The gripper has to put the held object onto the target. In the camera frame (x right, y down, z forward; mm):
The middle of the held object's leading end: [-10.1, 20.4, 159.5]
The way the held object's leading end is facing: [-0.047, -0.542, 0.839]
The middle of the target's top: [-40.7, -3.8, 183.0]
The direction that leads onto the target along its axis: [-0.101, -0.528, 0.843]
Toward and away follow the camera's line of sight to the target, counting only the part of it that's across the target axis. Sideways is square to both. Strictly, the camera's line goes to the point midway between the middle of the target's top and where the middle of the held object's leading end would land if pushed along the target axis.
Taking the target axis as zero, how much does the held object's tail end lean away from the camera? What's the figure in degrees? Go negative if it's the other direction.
+1
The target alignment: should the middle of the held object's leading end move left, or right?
Left
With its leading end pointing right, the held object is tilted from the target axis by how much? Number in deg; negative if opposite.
+3
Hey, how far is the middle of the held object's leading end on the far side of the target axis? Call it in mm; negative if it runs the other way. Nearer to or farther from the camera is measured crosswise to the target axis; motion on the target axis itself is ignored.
+5
